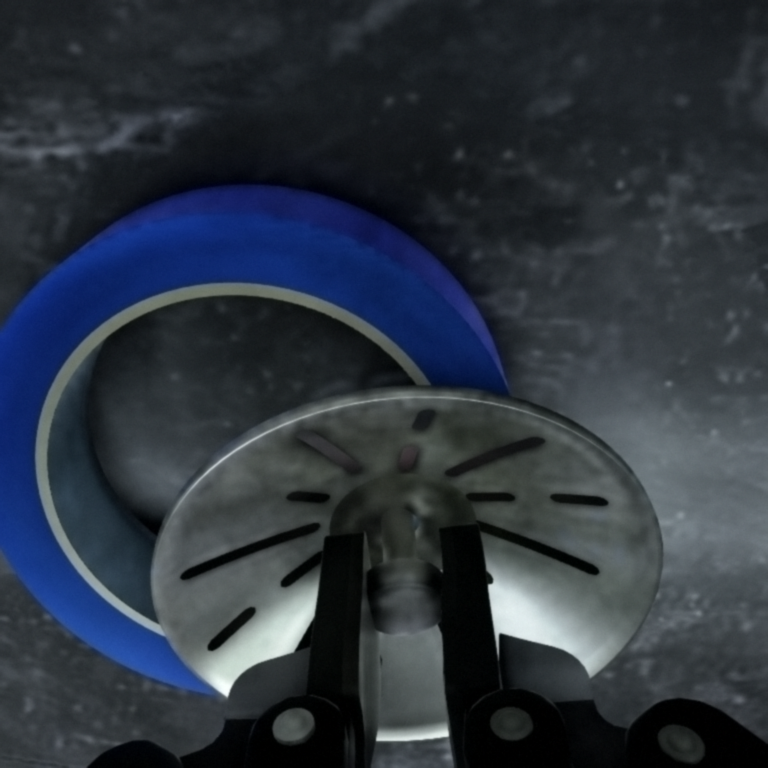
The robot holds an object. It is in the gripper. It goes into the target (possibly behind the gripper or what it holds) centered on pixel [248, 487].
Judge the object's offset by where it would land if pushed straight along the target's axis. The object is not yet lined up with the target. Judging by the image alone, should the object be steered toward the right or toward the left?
Toward the left

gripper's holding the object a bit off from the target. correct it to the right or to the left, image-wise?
to the left

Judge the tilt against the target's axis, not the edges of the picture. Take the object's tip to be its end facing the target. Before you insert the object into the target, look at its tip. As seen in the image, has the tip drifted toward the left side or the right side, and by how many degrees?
The left side, 5 degrees

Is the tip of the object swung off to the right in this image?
No.

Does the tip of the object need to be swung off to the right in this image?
Yes.

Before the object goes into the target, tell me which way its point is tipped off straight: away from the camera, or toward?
Toward
